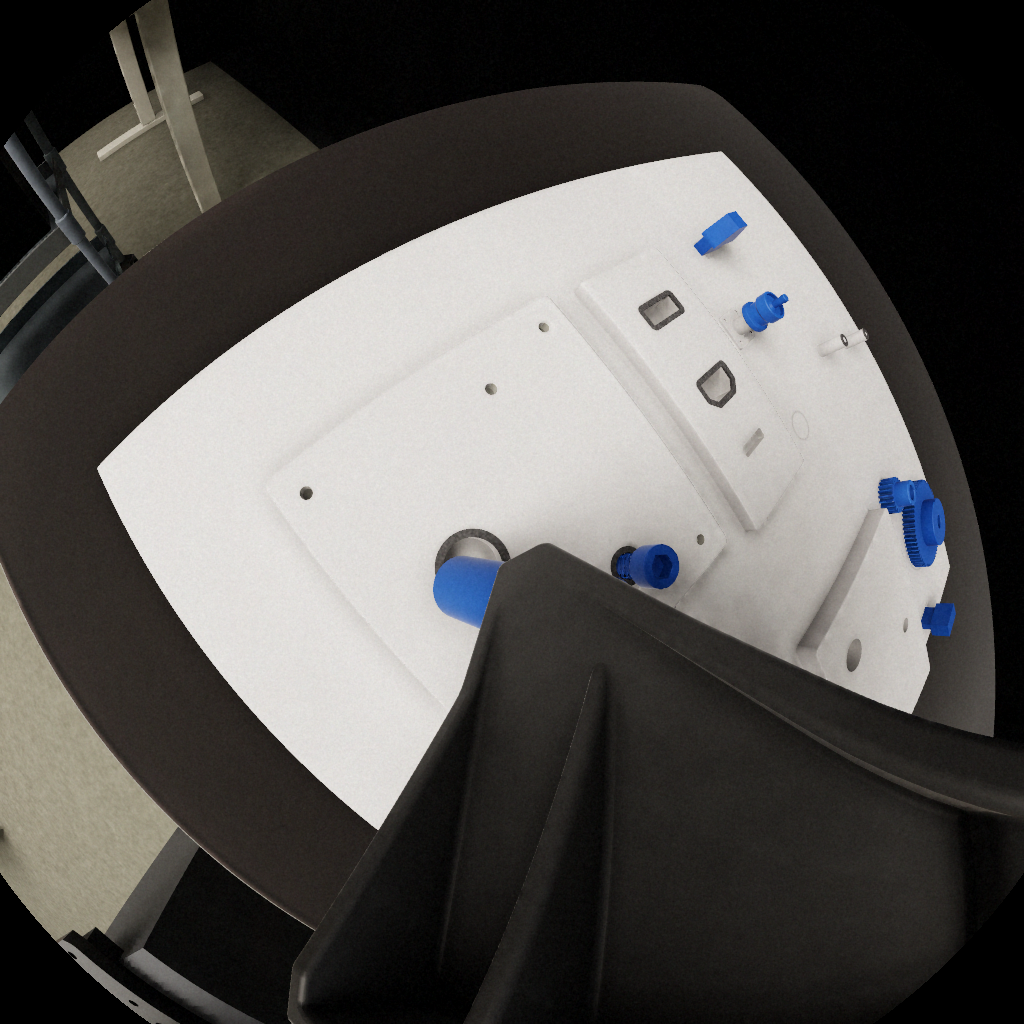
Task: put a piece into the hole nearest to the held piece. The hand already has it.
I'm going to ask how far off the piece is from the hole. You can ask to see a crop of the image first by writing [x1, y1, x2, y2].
[370, 510, 560, 700]
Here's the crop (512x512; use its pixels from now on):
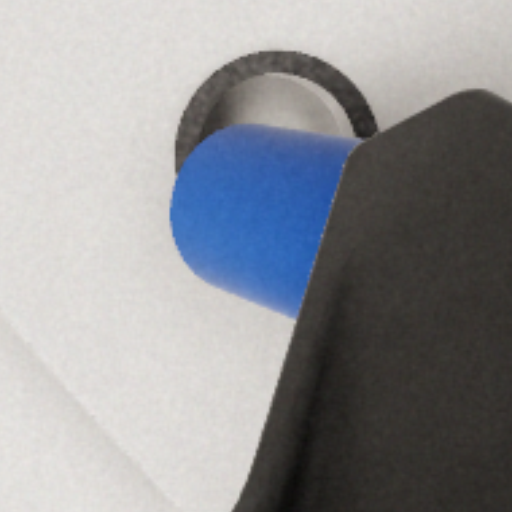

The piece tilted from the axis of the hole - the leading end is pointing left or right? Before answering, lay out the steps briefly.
Leading end at (244, 207)
10 mm back along its center line: (300, 223)
If it were straight, that would be at (263, 215)
The difference has a component of 38.9 px right
At about 11.35 px/mm, that's 38.9 / 11.35 = 3.4 mm
Its tail end leans asin(3.4 / 10) = 20° that way, so its leading end points left
Final answer: Left

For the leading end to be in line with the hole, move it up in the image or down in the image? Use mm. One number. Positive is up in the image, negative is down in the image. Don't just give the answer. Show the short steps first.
Leading end at (244, 207), hole at (279, 155)
Gap along the axis ≈ 9.7 mm
Pushed straight in, it lands at (229, 201)
Its miss has a component of 45.8 px down in the image
Scale that way ≈ 9.69 px/mm
Offset = 45.8 / 9.69 = 4.7 mm
Final answer: 4.7

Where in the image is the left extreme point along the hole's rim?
(196, 155)

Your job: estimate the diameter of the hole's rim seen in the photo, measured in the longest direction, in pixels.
165

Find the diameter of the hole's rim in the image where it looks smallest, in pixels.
160

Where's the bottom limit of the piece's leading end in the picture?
(241, 290)

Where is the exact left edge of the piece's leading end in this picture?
(167, 212)

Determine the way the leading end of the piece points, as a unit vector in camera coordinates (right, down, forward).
[-0.58, 0.01, 0.81]

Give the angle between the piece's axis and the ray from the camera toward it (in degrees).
30

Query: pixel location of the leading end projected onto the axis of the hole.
(298, 157)

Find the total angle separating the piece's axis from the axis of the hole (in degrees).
21
